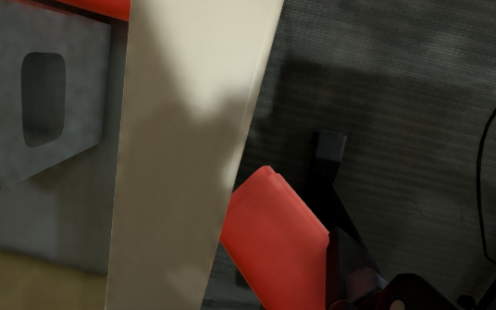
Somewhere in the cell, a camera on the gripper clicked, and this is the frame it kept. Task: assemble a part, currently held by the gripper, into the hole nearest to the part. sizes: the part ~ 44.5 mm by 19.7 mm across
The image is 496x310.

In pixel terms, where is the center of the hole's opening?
[45, 101]
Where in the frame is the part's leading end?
[239, 191]
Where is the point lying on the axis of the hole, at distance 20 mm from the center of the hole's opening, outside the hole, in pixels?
[86, 113]
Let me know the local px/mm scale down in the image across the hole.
2.1
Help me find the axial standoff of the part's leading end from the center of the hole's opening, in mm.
102.4
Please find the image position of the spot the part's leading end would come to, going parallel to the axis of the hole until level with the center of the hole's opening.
[53, 137]
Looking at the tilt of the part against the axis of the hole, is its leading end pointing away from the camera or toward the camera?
away
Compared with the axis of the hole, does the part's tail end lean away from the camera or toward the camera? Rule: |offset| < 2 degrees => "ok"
toward
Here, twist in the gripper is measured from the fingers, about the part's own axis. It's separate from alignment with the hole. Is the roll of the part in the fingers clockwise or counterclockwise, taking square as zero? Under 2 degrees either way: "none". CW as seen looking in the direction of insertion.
clockwise
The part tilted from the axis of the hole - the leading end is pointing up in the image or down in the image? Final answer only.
up
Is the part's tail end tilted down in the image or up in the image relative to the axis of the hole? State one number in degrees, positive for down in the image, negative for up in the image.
34
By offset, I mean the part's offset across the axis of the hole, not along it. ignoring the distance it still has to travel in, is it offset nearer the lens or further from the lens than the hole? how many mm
further from the lens, 13.9 mm
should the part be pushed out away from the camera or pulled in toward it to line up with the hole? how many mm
pulled in toward the camera, 13.9 mm
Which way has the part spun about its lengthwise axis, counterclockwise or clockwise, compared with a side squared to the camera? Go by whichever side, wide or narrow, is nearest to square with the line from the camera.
counterclockwise
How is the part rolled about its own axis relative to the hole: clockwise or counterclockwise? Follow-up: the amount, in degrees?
14 degrees clockwise
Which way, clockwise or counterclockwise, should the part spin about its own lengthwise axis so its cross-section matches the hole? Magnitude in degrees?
14 degrees counterclockwise
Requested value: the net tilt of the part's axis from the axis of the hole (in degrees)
39
